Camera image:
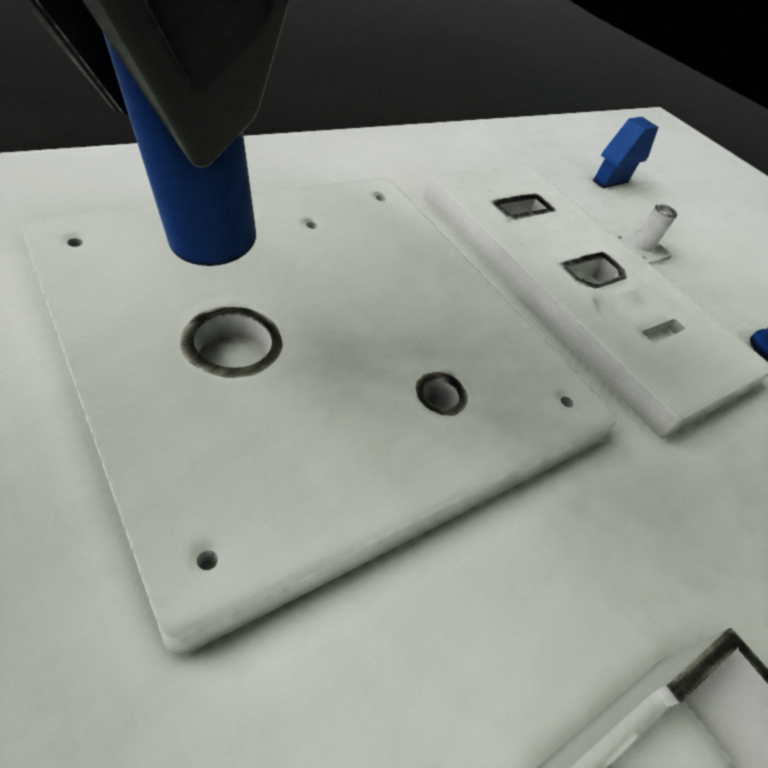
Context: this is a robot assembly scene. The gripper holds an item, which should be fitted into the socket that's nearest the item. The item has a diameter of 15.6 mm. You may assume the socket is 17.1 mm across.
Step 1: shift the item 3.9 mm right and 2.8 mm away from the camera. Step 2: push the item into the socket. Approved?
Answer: No. Tilt the item's rear end 8.1° right and 6.1° away from the camera, pivoting on its bottom. Then make that move, and push it straight in.
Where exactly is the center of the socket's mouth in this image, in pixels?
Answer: x=233, y=339
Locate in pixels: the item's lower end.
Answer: x=213, y=237
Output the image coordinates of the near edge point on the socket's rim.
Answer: x=234, y=367
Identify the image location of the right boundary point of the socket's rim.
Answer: x=272, y=339
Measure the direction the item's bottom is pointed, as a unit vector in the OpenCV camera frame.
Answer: [-0.09, 0.55, 0.83]
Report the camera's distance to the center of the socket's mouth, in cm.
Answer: 13.1 cm
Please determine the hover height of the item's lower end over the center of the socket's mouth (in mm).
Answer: 29.6 mm
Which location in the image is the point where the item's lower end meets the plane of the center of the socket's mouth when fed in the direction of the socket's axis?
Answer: x=215, y=348
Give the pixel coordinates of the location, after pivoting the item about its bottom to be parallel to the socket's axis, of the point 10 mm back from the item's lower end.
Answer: x=211, y=188
